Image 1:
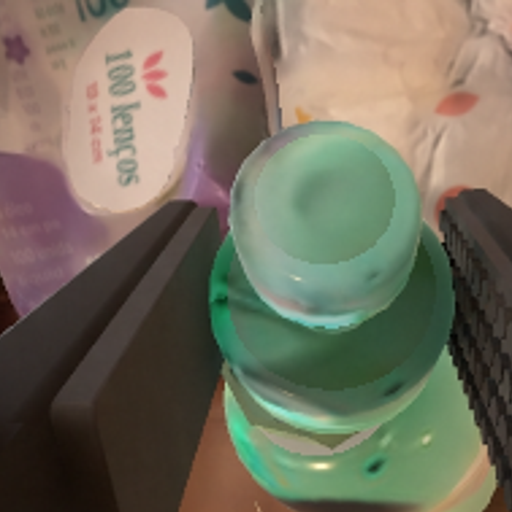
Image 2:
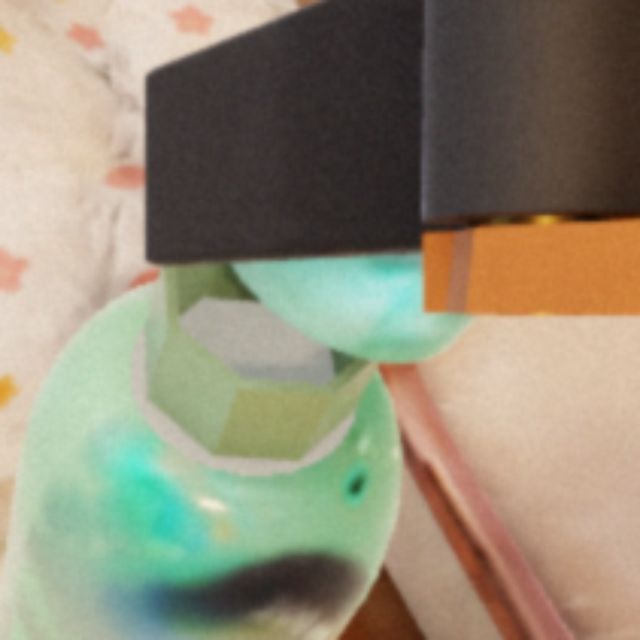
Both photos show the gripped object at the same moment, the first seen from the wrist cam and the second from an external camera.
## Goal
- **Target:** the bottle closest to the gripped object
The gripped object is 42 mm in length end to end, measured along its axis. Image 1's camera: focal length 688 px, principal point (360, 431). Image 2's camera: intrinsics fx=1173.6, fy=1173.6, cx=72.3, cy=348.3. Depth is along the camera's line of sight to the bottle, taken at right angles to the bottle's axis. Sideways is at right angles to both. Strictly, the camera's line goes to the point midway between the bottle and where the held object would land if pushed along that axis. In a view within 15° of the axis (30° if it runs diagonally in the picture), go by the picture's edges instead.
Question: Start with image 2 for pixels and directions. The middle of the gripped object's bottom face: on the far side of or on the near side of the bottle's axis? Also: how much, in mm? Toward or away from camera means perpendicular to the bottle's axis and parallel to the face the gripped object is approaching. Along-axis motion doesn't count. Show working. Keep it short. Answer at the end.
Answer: Image 2: leading end at (337, 252), bottle at (273, 300)
Image 1: leading end at (334, 330), bottle at (298, 354)
Let g be the gap along the axis, d the offset away from image 2's camera, and s the offset to the right in image 2
s ≈ 4.7 mm
In image 2 it looks 7.9 mm out along the axis: 0.67 g + 0.74 d - 0.02 s = 7.9
In image 1 it looks -6.6 mm across the axis (down is positive): -1.0 d - 0.05 s = -6.6
Solving: g = 4.9 mm, d = 6.4 mm
So: 6.4 mm to the far side
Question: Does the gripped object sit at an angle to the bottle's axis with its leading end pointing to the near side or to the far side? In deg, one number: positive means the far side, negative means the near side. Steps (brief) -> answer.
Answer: If it were straight, the gripped object would be seen about 46° from end-on
It's seen about 56° from end-on
Its tail end leans 56 - 46 = 10° to the far side, so its leading end points to the near side
So: -10
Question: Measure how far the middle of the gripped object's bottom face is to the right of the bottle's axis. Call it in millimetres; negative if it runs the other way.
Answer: 4.7
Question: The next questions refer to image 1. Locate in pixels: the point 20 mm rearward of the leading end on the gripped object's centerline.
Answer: (331, 282)
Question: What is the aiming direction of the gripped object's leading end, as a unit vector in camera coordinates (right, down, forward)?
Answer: [-0.01, 0.16, 0.99]
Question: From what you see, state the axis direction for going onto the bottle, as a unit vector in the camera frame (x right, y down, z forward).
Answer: [0.23, 0.16, 0.96]
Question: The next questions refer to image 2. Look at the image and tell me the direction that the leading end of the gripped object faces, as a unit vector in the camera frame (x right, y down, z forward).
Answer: [-0.35, 0.61, 0.71]
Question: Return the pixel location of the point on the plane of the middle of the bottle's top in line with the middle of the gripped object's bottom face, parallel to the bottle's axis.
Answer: (325, 279)
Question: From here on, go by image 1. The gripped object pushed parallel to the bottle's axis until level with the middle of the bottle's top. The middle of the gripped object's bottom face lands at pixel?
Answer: (342, 339)
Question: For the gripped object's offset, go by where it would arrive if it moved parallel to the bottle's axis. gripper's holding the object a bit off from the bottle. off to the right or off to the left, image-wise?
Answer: to the right
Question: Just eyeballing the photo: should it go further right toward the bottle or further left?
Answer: It should go further left.
